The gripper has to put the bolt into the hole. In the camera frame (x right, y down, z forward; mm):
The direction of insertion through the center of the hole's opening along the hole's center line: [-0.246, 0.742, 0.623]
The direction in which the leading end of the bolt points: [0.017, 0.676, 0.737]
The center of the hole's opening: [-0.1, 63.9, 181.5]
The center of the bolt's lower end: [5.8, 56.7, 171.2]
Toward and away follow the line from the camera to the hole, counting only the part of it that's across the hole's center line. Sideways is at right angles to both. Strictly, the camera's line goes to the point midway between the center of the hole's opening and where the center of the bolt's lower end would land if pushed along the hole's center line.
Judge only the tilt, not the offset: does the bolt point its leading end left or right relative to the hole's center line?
Right
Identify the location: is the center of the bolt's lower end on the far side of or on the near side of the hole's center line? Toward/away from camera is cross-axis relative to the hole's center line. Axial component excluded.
Near side
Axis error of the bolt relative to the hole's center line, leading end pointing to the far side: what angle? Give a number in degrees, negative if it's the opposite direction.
13
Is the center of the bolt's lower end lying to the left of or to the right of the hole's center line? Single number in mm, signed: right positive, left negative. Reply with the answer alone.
4
